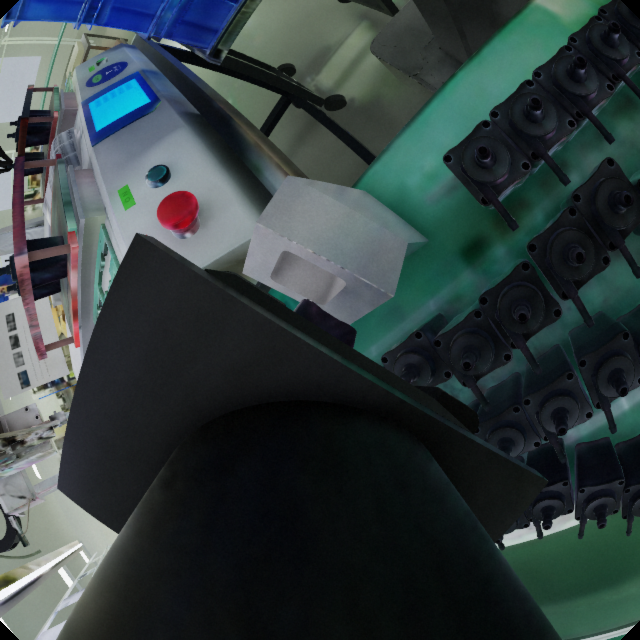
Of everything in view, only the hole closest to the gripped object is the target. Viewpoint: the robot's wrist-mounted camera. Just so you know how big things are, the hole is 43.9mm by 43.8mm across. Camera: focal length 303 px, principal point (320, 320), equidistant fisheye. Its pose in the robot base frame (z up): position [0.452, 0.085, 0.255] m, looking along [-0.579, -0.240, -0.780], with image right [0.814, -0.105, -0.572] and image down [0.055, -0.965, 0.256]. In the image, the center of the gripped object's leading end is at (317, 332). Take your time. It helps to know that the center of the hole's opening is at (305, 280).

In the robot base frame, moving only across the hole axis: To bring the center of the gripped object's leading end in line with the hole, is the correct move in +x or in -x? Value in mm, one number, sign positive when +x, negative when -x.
-14.7
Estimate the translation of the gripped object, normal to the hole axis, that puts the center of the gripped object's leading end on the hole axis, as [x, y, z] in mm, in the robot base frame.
[-14.7, 9.4, 9.0]
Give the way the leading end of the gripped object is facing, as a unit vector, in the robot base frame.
[-0.23, 0.37, -0.90]
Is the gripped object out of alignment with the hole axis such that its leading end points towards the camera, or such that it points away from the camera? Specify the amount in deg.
Away, 25°
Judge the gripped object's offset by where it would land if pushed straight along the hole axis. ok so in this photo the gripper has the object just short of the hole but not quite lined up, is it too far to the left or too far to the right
too far to the right
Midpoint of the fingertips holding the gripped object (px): (299, 373)
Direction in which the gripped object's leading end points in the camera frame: [0.29, -0.60, 0.75]
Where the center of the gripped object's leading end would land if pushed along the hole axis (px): (333, 292)
